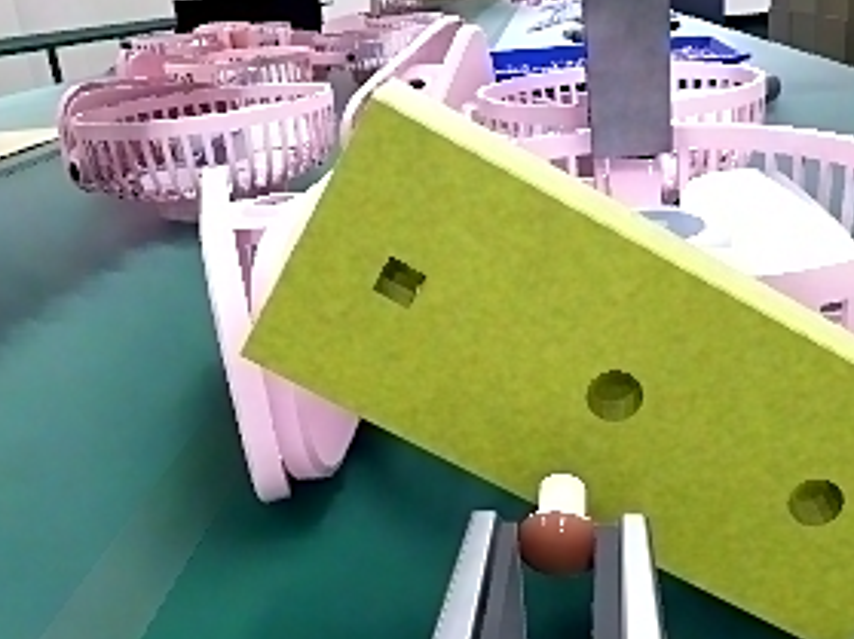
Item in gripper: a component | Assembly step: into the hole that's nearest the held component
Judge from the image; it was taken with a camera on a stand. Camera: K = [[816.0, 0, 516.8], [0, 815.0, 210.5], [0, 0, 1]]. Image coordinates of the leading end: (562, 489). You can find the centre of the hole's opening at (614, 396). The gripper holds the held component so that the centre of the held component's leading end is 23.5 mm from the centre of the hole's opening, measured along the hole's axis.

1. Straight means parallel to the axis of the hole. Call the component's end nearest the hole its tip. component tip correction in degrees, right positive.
-5

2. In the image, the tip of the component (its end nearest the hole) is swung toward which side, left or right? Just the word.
right

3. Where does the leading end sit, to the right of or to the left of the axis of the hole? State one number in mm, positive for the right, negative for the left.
-10

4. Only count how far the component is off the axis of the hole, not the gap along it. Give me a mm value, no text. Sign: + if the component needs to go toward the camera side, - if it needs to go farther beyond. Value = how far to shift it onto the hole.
2

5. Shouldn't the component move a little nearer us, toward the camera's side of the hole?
Yes

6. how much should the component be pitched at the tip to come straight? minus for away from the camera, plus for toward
-13°

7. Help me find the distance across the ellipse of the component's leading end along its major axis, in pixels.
45 px

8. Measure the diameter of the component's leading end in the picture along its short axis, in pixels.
31 px

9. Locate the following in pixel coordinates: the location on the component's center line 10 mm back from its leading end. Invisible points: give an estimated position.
(559, 547)

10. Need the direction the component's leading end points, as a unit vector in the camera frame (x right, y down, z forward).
[0.10, -0.50, 0.86]

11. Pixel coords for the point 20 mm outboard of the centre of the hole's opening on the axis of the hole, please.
(625, 462)

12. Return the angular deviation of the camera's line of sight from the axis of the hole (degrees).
30°

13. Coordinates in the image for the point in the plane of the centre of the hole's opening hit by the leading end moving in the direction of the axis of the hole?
(559, 409)
